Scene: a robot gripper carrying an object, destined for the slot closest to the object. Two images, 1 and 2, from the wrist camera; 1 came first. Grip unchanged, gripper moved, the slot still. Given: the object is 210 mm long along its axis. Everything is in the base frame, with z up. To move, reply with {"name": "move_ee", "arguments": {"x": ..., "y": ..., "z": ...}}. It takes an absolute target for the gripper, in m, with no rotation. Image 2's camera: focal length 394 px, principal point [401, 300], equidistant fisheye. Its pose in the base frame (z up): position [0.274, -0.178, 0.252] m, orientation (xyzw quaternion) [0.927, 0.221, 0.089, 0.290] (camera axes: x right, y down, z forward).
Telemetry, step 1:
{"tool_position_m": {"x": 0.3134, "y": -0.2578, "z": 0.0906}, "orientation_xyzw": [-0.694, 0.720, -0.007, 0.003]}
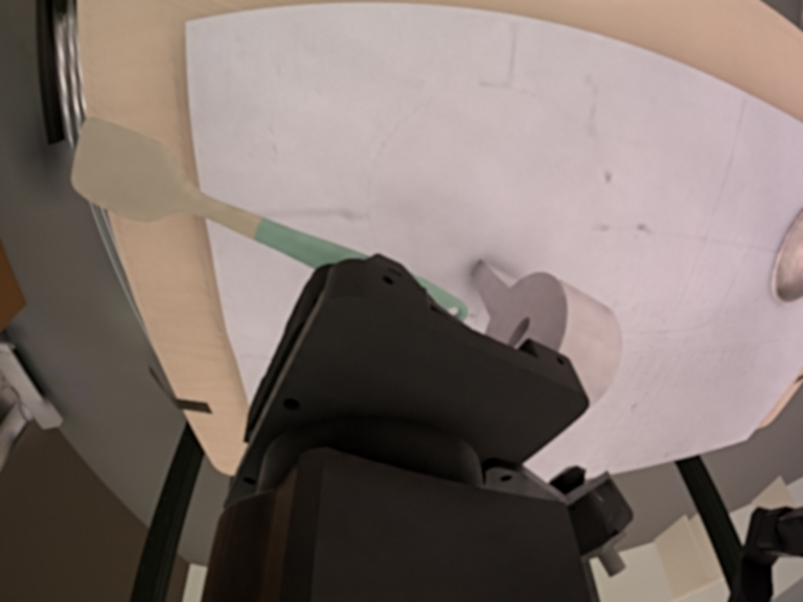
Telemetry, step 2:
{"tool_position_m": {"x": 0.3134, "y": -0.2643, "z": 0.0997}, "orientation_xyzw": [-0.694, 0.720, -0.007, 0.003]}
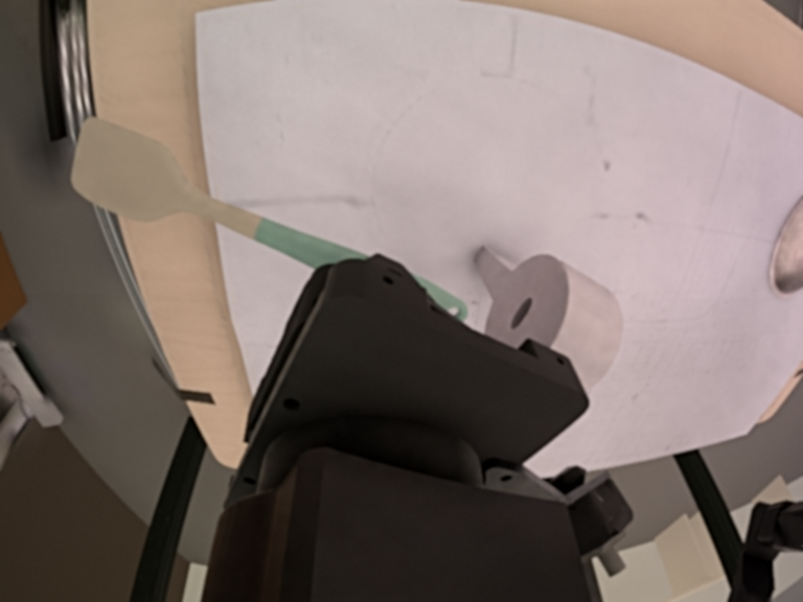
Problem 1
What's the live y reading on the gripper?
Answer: -0.2643 m
